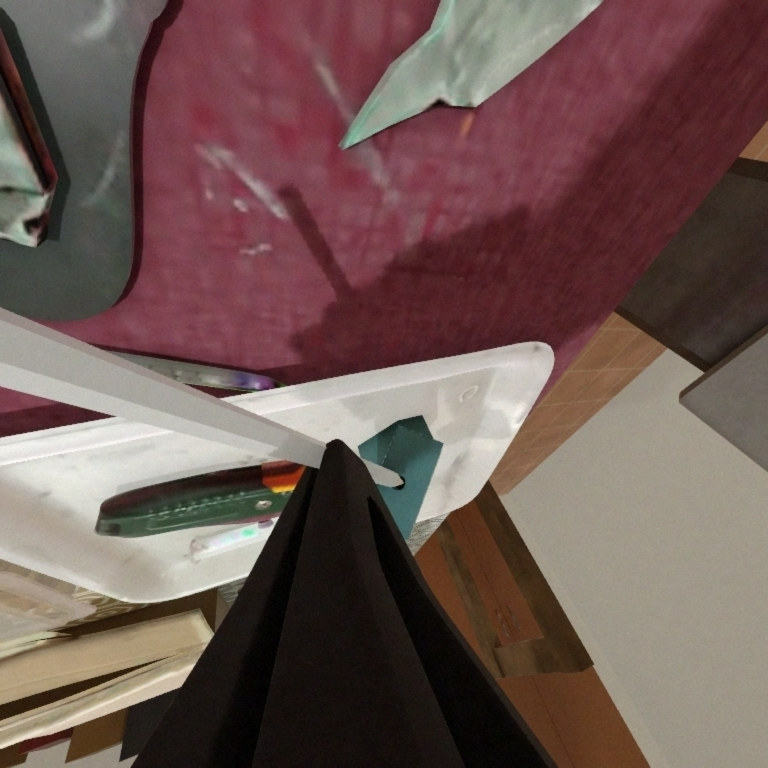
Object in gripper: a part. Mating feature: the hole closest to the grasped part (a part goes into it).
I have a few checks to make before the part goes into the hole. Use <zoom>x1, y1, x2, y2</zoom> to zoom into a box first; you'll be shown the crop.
<zoom>370, 440, 470, 540</zoom>
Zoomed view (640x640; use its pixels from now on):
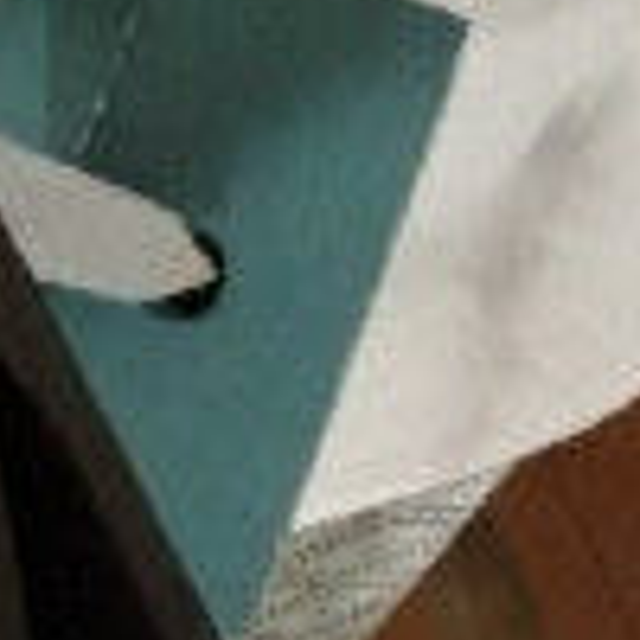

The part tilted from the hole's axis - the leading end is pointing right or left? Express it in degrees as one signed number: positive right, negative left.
11.0

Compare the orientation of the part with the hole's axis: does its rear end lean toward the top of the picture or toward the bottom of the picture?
up

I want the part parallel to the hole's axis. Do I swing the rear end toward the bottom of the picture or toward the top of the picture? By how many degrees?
3.6 deg down

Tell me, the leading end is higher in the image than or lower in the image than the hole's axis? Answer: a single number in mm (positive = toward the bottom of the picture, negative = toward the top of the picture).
0.2

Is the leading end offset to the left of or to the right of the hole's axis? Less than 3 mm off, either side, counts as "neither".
neither

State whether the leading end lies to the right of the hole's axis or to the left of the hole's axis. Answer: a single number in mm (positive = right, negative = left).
2.4
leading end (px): (205, 272)
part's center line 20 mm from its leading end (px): (113, 241)
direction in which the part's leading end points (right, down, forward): [0.33, 0.38, 0.86]
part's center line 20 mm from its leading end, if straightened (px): (175, 263)
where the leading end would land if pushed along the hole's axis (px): (210, 274)
